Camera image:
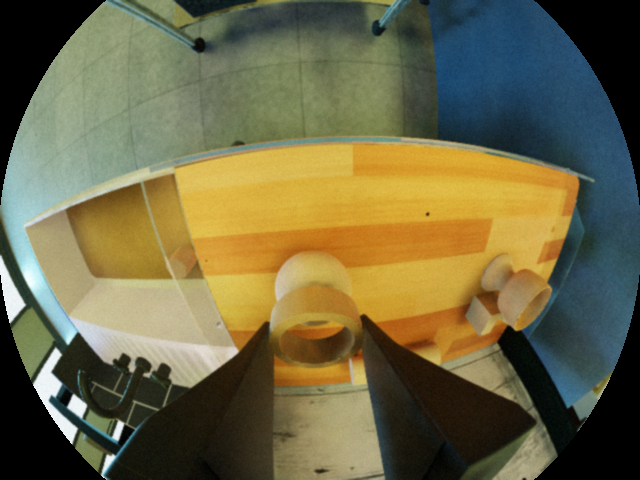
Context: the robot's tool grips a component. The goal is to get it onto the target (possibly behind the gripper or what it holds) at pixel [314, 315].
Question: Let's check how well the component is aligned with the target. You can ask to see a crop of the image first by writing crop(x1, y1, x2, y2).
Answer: crop(270, 230, 410, 370)
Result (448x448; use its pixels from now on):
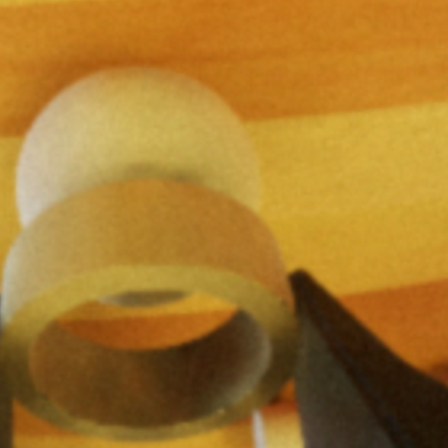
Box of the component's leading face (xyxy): [5, 178, 281, 365]
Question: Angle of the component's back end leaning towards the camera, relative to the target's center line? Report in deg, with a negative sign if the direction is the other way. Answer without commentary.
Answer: -1
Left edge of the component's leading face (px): (6, 289)
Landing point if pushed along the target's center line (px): (144, 283)
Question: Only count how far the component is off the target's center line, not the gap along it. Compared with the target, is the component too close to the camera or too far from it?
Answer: Too far
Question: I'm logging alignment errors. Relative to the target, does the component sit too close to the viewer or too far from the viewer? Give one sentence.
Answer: It sits too far from the viewer.
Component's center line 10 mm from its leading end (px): (148, 337)
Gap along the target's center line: 0.3 mm
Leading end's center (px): (144, 285)
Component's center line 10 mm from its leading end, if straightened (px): (147, 337)
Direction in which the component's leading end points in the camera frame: [-0.07, -0.46, 0.89]
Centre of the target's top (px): (142, 273)
